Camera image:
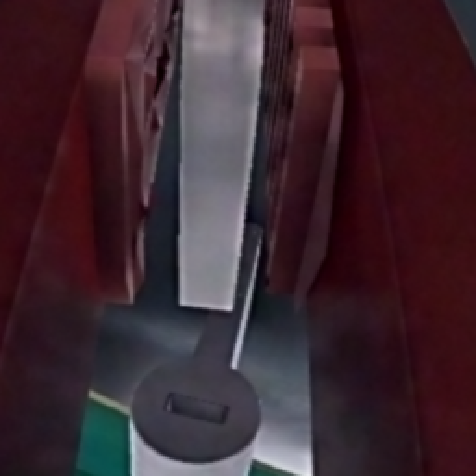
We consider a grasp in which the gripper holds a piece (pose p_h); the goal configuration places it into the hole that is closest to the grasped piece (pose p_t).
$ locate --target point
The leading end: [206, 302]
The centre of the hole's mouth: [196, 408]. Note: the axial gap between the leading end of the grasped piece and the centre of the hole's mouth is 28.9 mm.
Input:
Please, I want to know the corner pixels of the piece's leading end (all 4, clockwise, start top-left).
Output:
[180, 294], [233, 300], [232, 311], [178, 304]
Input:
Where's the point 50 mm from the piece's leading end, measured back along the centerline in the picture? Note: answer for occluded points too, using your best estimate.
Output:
[226, 38]
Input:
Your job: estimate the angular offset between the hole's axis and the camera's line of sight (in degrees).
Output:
32°
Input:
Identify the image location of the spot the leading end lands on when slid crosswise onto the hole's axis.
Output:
[207, 312]
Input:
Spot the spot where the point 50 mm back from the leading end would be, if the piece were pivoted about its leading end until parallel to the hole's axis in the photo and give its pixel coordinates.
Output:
[233, 21]
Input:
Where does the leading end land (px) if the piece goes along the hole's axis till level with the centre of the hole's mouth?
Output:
[195, 399]
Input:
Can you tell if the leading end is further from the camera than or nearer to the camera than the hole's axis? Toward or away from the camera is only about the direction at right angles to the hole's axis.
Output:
further
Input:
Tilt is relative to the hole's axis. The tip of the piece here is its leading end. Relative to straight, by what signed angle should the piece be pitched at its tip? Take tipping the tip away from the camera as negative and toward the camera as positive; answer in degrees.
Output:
+4°
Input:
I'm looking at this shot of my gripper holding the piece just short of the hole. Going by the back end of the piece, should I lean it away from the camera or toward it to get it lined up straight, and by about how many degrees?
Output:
Away from the camera, 4°
